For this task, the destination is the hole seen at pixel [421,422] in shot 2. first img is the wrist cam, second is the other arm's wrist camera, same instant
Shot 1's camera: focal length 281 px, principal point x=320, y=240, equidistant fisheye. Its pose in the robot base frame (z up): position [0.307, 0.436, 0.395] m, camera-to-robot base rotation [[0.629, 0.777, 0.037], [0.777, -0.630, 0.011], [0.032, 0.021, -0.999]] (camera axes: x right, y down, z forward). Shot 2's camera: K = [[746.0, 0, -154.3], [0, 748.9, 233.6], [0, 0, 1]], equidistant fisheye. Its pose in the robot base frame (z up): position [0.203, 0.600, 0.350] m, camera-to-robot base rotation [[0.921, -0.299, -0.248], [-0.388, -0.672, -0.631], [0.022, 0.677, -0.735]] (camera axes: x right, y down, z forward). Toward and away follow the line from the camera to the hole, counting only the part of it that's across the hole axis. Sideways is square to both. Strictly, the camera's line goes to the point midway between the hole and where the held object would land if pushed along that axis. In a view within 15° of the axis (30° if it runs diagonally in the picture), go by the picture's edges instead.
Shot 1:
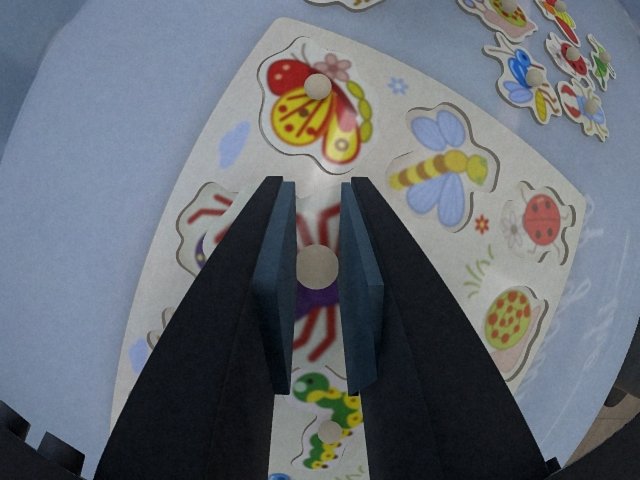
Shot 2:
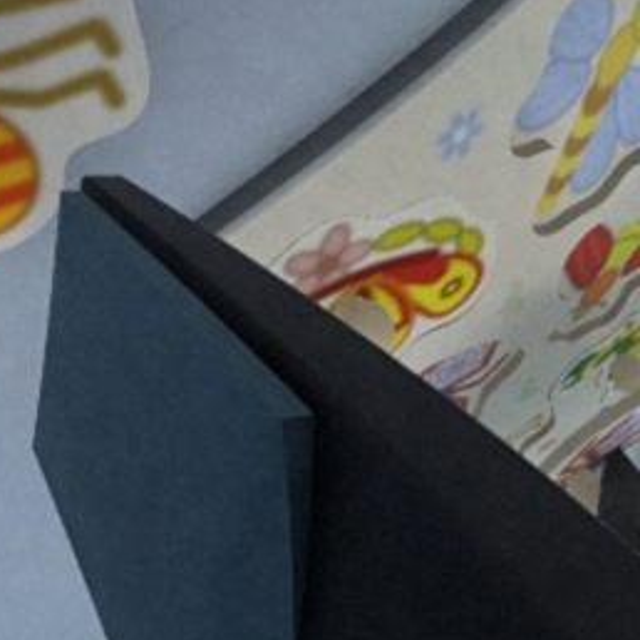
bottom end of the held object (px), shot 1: x=309, y=276
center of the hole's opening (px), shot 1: x=243, y=245
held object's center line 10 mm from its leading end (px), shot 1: x=308, y=281
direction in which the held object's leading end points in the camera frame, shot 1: [-0.02, -0.03, 1.00]
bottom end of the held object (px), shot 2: x=569, y=467
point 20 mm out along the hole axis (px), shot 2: x=451, y=484
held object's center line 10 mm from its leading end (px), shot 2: x=585, y=502
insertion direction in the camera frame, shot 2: [-0.02, -0.68, 0.74]
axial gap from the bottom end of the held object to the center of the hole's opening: 35.3 mm
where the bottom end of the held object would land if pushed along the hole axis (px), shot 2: x=507, y=355
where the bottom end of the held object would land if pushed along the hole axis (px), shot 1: x=309, y=263
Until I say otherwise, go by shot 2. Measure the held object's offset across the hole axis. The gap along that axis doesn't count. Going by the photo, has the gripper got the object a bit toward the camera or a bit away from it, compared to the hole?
A bit toward the camera, 3.3 mm.
